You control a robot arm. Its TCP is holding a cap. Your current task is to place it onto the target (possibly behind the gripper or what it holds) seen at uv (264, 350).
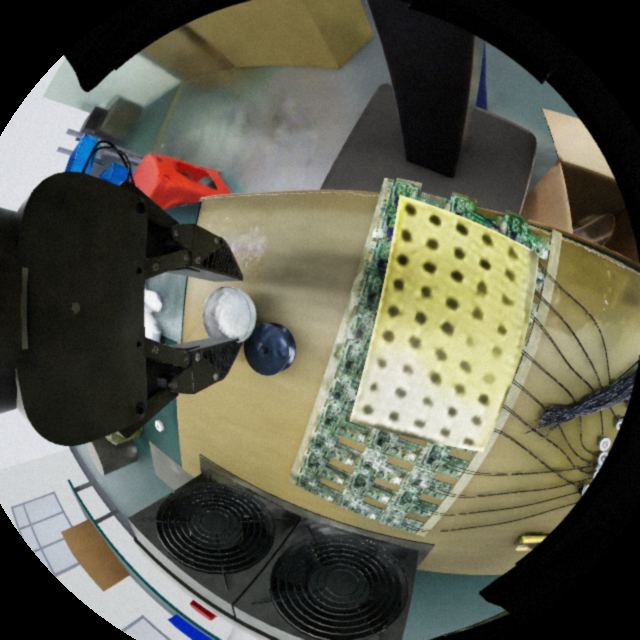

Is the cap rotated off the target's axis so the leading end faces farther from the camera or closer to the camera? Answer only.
farther
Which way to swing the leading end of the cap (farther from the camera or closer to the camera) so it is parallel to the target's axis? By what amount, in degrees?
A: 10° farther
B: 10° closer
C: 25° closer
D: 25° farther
B
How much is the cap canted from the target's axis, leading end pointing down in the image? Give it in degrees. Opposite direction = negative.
-2
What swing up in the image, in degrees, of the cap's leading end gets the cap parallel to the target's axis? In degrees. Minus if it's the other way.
-2
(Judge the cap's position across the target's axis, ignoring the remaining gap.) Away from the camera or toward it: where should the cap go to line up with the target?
Toward it
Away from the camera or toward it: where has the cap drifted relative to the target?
Away from it
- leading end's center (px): [230, 316]
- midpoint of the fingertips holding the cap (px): [230, 316]
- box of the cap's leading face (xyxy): [207, 287, 256, 345]
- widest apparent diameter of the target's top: 53 px
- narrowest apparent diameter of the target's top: 42 px
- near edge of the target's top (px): [287, 347]
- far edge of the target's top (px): [243, 351]
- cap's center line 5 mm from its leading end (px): [227, 316]
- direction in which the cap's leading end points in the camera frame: [0.20, -0.05, 0.98]
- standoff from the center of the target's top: 0.0055 m
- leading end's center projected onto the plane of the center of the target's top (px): [235, 316]
